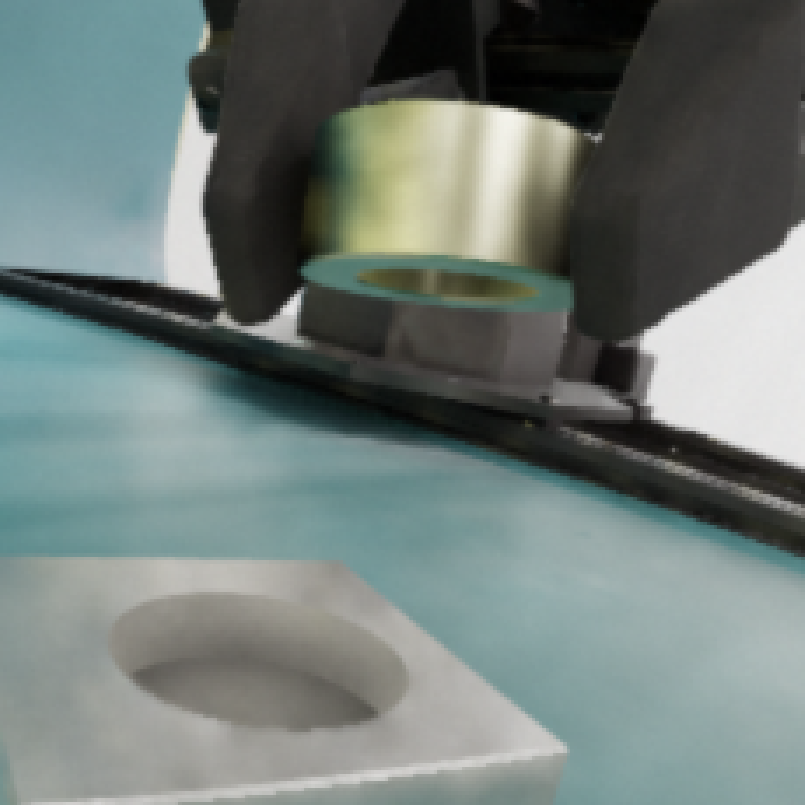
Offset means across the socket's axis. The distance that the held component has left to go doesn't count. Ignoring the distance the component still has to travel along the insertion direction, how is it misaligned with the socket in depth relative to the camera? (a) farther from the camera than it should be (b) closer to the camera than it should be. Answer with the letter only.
a
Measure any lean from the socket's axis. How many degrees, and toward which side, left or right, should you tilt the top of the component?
6.5 degrees, right
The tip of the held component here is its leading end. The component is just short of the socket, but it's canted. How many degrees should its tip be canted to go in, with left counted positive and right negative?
+6.5°
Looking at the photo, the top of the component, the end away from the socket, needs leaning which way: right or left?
right
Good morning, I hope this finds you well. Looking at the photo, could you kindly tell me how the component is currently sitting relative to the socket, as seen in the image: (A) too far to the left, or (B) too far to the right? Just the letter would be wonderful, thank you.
B
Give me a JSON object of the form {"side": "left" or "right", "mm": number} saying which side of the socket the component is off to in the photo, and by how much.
{"side": "right", "mm": 9.6}
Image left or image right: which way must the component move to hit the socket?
Image left
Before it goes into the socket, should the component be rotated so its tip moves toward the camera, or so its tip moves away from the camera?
It should be rotated so its tip moves away from the camera.
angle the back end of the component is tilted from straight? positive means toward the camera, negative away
-9.1°
